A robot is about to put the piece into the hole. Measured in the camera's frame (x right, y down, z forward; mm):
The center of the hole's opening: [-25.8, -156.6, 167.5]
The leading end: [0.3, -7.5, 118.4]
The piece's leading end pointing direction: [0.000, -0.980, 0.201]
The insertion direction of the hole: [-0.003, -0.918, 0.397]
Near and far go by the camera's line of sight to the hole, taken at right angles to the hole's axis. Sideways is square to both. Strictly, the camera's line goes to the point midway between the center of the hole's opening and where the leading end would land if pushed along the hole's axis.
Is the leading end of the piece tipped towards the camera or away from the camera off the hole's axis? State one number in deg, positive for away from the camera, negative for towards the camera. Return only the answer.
-12
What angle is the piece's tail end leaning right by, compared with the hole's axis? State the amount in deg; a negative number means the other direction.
1
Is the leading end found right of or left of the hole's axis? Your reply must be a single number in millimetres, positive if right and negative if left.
27
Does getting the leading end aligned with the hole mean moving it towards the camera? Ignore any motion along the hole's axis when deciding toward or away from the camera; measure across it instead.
yes
